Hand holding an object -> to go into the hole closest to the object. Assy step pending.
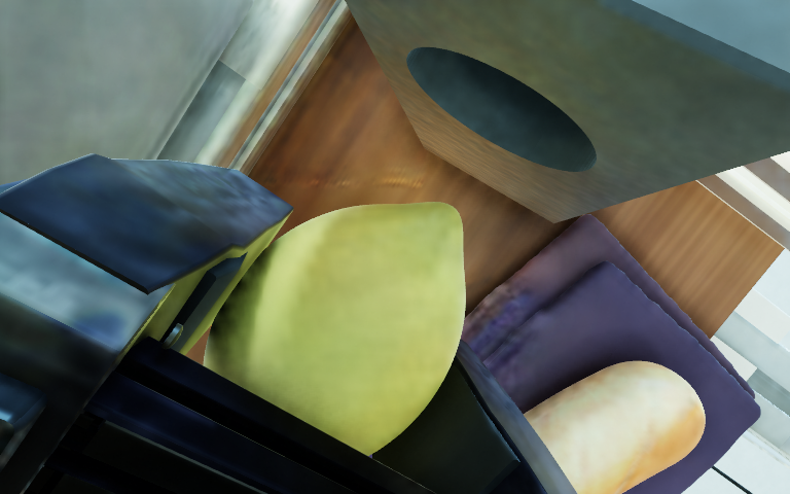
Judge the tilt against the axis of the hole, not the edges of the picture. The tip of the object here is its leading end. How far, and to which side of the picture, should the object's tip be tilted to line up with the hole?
11° to the left
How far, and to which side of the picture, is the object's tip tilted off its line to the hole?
11° to the right
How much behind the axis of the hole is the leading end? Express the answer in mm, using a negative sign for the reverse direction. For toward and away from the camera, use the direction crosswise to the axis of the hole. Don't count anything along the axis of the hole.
2
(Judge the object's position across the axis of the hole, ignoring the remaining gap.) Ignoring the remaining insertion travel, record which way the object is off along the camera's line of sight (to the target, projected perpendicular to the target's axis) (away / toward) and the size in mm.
Away, 2 mm
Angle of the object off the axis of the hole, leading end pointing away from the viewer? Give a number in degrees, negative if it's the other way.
-7
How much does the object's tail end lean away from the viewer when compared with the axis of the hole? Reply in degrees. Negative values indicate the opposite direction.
7
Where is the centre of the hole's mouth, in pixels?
(497, 116)
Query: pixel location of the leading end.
(454, 208)
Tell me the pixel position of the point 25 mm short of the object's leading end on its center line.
(360, 310)
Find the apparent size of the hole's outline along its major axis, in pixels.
216 px
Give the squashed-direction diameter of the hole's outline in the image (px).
67 px
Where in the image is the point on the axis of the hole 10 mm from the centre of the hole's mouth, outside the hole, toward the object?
(463, 171)
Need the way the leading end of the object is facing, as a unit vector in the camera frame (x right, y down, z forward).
[0.66, -0.72, -0.23]
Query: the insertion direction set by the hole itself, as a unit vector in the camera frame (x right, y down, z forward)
[0.52, -0.85, -0.10]
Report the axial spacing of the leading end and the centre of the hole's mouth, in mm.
16 mm
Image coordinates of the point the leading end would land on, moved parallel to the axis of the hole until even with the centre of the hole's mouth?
(505, 126)
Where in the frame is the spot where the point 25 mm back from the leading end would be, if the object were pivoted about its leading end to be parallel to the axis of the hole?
(378, 331)
